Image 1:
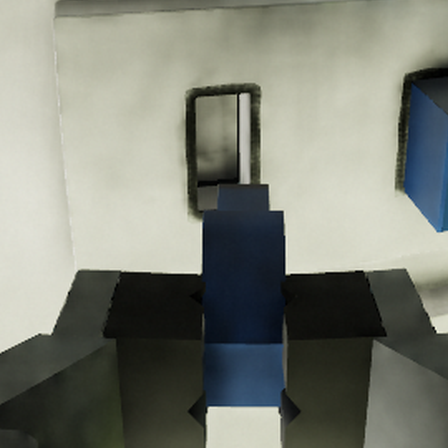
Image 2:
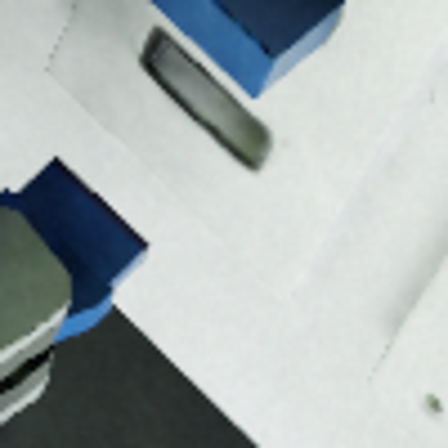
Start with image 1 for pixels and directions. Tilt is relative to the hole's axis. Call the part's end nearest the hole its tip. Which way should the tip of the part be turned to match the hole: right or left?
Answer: Left
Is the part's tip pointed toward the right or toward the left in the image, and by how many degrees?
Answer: Toward the right, 11°
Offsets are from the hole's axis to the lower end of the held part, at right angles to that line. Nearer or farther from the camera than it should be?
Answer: farther
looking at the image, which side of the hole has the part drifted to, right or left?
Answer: left
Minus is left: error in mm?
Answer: -2 mm
